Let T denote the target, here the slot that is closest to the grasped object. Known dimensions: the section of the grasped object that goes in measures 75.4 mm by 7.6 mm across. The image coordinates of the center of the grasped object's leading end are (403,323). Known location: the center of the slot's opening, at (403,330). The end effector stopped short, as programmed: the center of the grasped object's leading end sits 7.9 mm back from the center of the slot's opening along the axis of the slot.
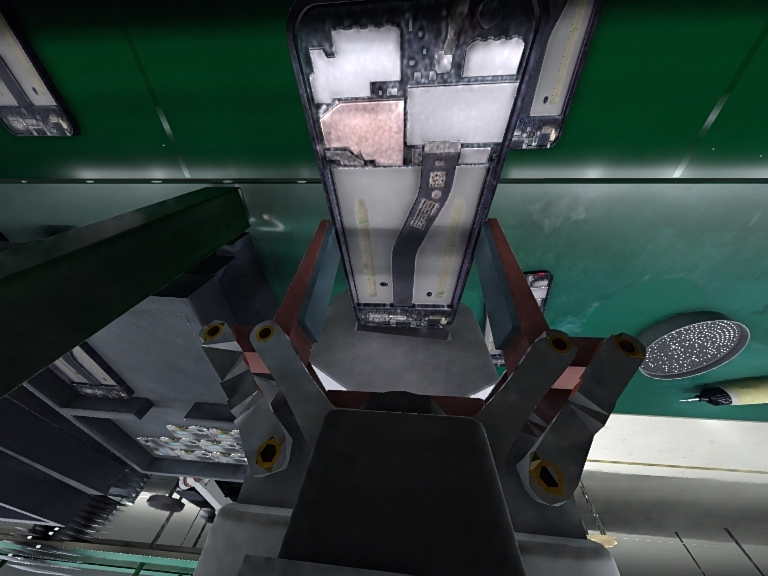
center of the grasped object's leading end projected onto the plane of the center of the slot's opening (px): (402,330)
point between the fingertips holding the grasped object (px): (406,223)

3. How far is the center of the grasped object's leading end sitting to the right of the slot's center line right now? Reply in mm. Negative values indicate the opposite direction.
0

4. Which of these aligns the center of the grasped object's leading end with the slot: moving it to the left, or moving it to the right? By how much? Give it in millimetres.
0 mm

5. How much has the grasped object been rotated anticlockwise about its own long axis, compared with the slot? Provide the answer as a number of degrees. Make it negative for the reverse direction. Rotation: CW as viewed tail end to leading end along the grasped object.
0.6
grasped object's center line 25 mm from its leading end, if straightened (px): (408,298)

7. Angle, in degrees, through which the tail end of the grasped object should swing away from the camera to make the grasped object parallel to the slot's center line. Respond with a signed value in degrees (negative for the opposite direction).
16.2

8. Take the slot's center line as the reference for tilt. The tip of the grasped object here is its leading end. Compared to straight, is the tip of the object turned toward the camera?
No
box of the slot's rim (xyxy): [354, 321, 452, 340]

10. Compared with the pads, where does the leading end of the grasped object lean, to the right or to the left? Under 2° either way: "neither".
neither
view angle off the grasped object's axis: 32.3°
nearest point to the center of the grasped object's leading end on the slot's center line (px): (404,323)
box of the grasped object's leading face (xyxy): [363, 318, 445, 328]
